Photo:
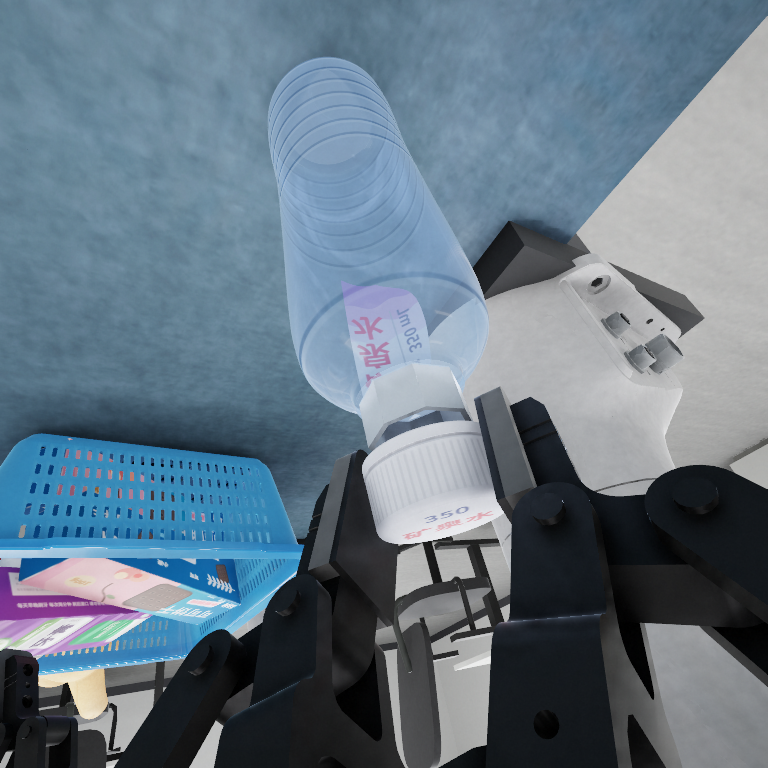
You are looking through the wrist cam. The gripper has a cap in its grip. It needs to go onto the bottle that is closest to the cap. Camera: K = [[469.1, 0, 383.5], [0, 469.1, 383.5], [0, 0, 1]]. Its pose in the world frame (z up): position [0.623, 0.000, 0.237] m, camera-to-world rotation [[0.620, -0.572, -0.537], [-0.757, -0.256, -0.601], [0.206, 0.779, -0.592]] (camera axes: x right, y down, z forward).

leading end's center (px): [427, 454]
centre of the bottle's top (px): [422, 437]
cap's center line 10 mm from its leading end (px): [439, 492]
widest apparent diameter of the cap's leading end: 135 px
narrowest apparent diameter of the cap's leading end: 51 px
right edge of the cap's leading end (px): [492, 434]
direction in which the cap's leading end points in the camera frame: [-0.23, -0.82, 0.52]
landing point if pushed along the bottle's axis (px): [422, 437]
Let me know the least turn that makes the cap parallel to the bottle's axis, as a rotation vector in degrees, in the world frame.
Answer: [-4, 3, 0]
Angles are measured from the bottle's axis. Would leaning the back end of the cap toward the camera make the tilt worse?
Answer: No
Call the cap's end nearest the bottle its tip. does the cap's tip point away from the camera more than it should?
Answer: no
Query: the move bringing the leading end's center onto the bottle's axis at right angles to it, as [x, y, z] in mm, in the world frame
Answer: [-0.1, -0.1, 0.0]
